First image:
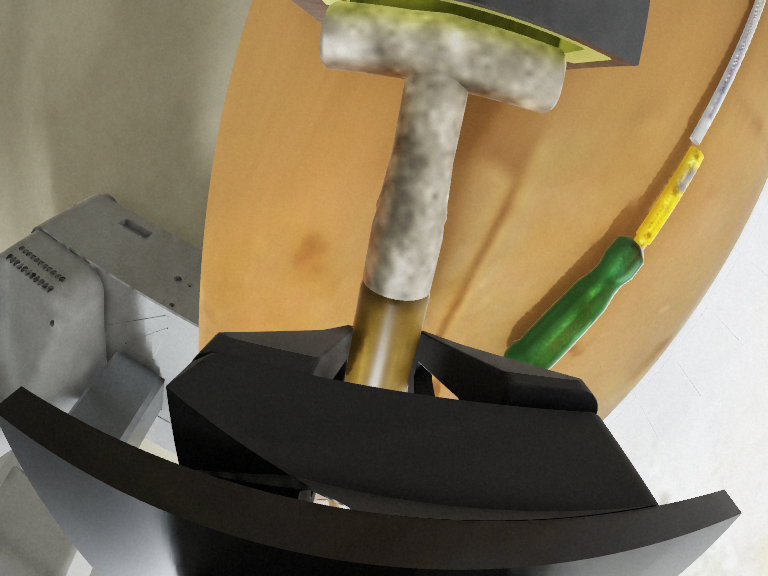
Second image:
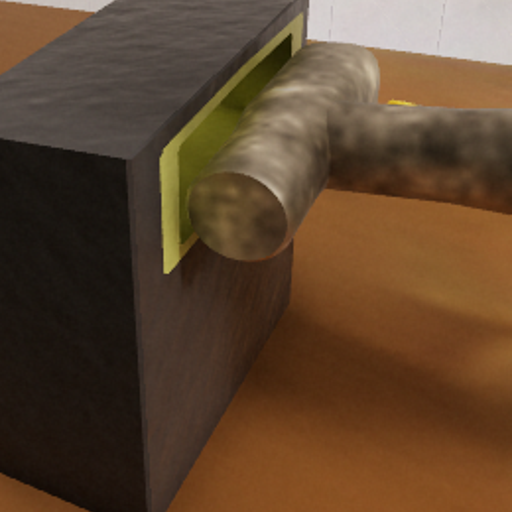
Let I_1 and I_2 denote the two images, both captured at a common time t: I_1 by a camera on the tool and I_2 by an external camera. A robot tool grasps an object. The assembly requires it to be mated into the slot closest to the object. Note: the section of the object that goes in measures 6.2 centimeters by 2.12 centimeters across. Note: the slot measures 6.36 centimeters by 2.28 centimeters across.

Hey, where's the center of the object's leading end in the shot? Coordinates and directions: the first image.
[450, 16]
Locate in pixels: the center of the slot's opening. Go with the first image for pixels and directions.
[462, 16]
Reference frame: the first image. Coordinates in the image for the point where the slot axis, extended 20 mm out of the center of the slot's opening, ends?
[447, 83]
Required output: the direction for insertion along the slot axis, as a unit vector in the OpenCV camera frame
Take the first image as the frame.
[0.18, -0.84, -0.51]
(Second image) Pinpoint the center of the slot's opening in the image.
[241, 129]
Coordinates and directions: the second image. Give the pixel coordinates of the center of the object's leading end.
[239, 137]
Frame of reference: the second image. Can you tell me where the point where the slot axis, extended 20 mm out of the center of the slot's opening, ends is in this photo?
[339, 142]
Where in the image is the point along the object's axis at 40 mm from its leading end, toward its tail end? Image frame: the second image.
[454, 156]
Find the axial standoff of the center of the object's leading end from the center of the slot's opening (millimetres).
0.7 mm
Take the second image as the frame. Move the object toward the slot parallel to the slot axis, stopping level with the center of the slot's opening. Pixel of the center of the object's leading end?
[236, 136]
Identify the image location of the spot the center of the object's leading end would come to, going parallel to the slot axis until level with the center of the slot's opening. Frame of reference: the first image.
[450, 14]
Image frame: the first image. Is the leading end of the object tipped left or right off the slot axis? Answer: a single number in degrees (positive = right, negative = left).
-1
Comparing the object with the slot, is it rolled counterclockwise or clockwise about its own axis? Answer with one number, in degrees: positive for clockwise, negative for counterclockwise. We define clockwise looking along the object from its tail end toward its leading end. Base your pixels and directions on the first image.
-1
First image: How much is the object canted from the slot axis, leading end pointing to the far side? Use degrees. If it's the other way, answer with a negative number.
3
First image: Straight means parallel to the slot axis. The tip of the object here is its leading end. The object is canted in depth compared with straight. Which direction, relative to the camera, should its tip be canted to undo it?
Toward the camera
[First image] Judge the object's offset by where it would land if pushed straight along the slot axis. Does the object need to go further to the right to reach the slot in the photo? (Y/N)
Y
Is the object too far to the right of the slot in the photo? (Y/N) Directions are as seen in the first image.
N
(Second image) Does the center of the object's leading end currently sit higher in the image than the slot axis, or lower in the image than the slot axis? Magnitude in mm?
lower, 1.6 mm
